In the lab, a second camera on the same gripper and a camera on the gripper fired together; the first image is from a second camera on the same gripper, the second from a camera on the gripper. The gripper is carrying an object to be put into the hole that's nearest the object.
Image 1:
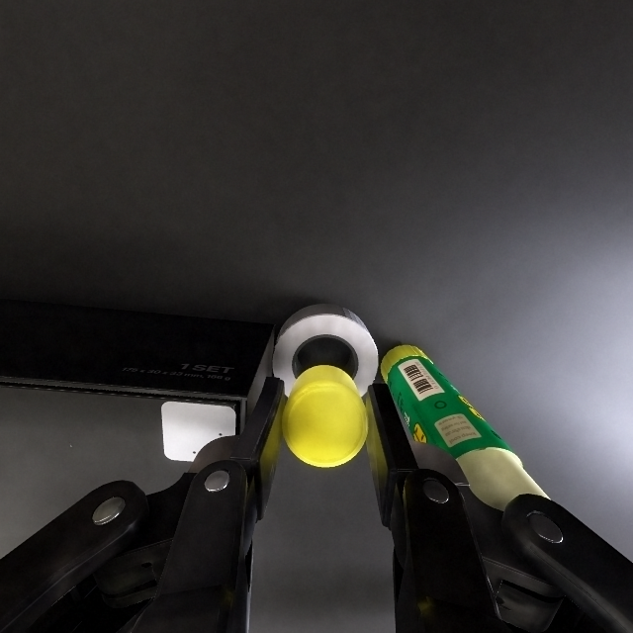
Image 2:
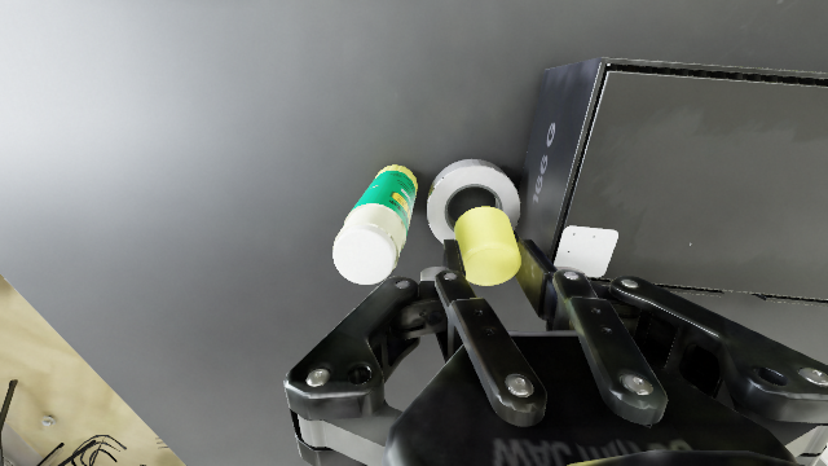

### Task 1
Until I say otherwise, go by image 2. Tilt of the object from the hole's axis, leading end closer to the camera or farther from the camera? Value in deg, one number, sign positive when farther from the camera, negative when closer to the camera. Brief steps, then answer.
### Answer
If it were straight, the object would be seen about 24° from end-on
It's seen about 41° from end-on
Its tail end leans 41 - 24 = 17° farther from the camera, so its leading end points closer to the camera
=> -17
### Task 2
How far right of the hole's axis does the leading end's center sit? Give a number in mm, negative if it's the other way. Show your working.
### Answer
Leading end at [482, 228], hole at [473, 212]
Gap along the axis ≈ 30.2 mm
Pushed straight in, it lands at [476, 210]
Its miss has a component of 3.2 px right
Scale that way ≈ 1.58 px/mm
Offset = 3.2 / 1.58 = 2.0 mm
=> +2.0
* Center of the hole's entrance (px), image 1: [325, 365]
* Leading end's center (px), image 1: [324, 398]
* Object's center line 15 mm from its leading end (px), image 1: [324, 410]
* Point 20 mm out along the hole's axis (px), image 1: [327, 385]
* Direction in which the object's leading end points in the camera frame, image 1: [0.02, 0.00, 1.00]
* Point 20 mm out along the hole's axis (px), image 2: [476, 223]
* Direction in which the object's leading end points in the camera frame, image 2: [0.02, -0.65, 0.76]
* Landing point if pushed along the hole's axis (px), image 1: [321, 366]
